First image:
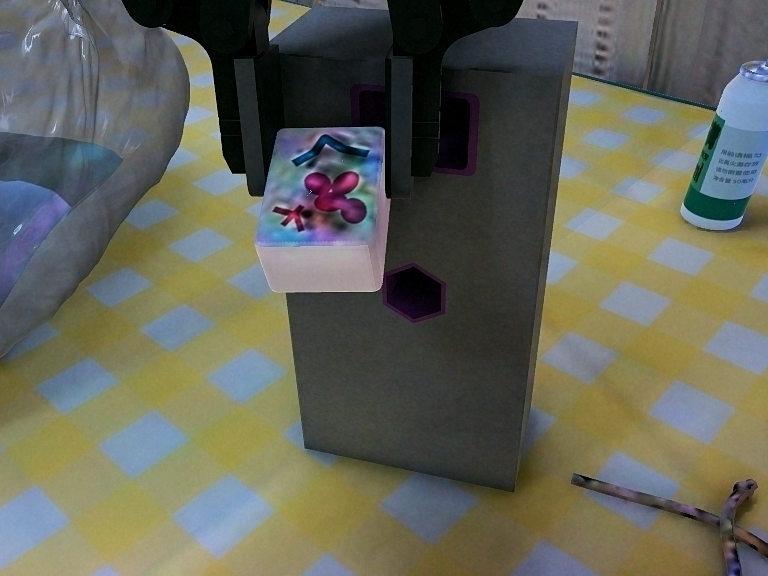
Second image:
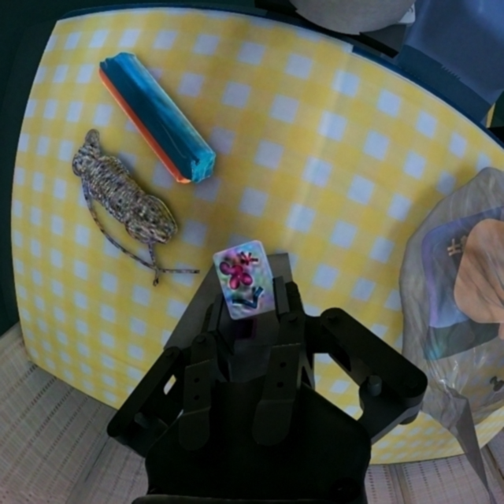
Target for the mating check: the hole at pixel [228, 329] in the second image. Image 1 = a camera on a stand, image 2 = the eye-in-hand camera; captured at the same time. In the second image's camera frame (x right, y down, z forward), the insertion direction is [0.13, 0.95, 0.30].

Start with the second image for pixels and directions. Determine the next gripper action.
Tilt the held tile's back end 6.7° right and 19.6° towards the camera, pivoting on its leading end. Move the held tile 20.5 mm left and 0.5 mm towards the camera. Then slide it straight in.
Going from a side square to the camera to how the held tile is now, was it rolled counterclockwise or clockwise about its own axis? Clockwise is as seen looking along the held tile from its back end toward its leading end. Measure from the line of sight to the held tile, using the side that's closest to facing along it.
Clockwise
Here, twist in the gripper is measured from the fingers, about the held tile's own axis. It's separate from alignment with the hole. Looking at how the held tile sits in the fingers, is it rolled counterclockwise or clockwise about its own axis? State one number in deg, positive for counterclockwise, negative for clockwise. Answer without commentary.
2.8
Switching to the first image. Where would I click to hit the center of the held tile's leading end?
(336, 152)
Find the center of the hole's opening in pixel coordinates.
(413, 130)
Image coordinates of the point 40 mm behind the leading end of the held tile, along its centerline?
(317, 262)
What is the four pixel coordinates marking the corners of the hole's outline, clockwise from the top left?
(358, 89), (470, 99), (467, 170), (361, 158)
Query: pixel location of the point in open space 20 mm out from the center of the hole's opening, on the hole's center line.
(394, 161)
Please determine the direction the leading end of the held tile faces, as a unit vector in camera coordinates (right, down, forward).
[0.08, -0.80, 0.59]
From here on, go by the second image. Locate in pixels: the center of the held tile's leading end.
(257, 311)
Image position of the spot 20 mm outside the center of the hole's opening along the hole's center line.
(222, 302)
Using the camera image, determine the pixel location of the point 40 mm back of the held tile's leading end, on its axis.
(239, 250)
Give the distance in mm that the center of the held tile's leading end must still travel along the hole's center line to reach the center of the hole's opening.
9.3 mm
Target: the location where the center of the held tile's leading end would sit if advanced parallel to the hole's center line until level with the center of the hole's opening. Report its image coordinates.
(259, 323)
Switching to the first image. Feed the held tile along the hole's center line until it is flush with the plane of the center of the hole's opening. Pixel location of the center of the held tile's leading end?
(347, 138)
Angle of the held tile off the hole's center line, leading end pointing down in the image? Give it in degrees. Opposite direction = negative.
-17.4
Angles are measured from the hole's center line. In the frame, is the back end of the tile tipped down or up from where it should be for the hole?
down
